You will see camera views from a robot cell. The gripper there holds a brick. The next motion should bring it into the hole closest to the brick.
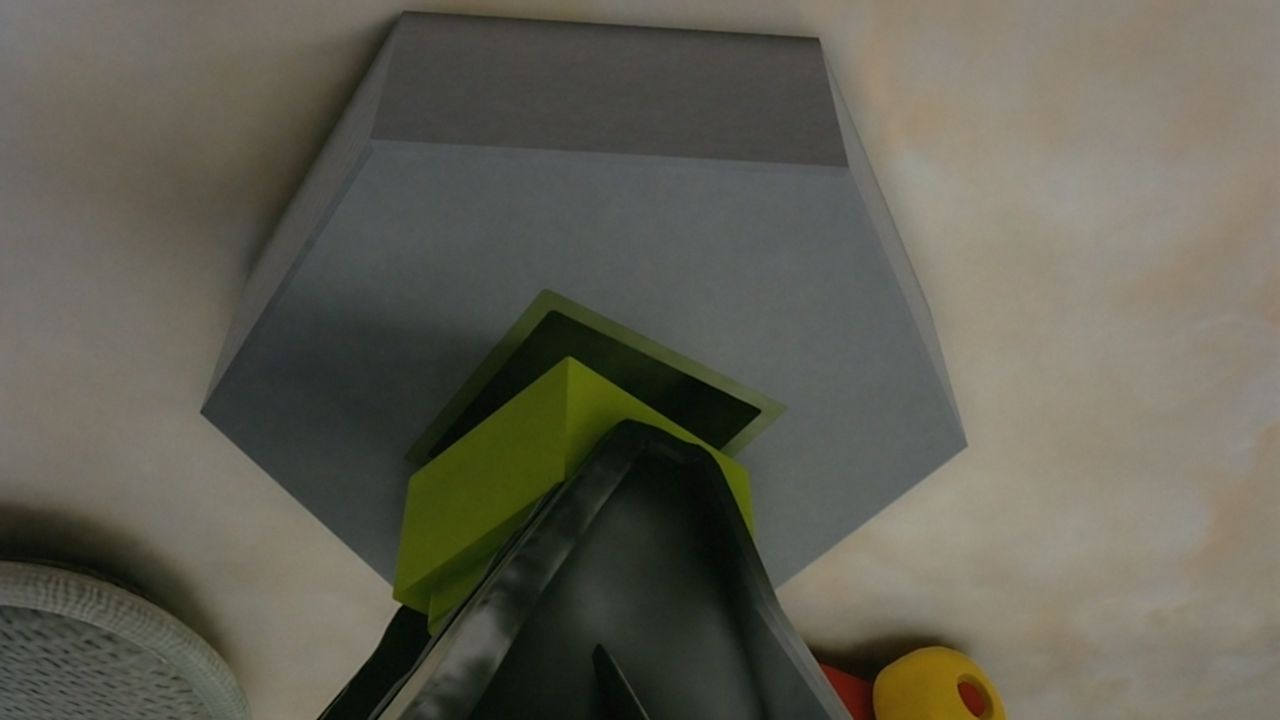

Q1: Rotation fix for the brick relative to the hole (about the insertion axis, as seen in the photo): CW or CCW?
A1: CCW

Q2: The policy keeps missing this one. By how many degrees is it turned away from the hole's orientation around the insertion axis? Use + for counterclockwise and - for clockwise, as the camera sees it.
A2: -9.6°

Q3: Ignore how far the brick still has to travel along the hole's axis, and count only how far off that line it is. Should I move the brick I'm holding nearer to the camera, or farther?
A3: I should move it nearer.

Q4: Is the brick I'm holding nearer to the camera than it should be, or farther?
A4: It's farther than it should be.
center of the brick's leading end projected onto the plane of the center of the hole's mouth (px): (579, 447)
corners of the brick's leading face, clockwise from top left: (408, 476), (568, 353), (749, 468), (587, 569)
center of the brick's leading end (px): (578, 472)
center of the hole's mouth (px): (591, 433)
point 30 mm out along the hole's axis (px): (587, 629)
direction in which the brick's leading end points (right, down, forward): [-0.02, -0.72, 0.70]
